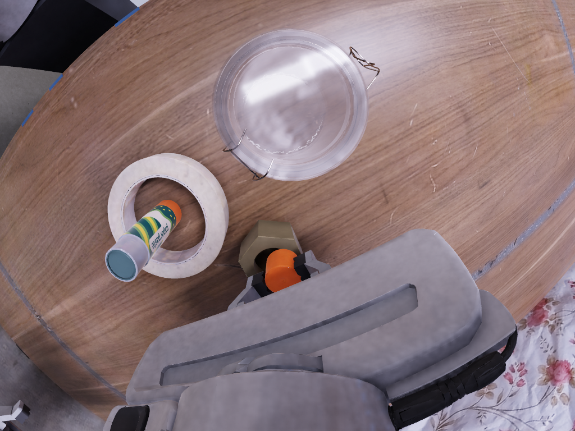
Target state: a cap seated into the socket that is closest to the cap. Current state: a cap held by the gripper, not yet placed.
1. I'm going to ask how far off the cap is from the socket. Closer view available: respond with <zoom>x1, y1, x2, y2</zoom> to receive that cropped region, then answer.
<zoom>230, 200, 350, 320</zoom>
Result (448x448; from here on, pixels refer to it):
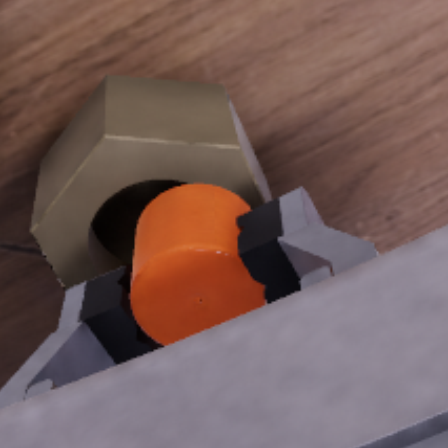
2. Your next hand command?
Tilt the cap's back end 4 degrees to the right, pivoting on its leading end. Move the cap 8.3 mm to the left and 4.6 mm away from the viewer. Then guide it straight in.
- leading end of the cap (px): (197, 237)
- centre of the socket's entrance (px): (160, 243)
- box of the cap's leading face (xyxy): [136, 183, 259, 287]
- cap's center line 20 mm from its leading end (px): (198, 290)
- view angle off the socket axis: 31 degrees
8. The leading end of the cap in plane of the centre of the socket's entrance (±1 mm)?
no
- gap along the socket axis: 6.8 mm
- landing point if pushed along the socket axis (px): (195, 221)
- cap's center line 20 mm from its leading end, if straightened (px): (205, 288)
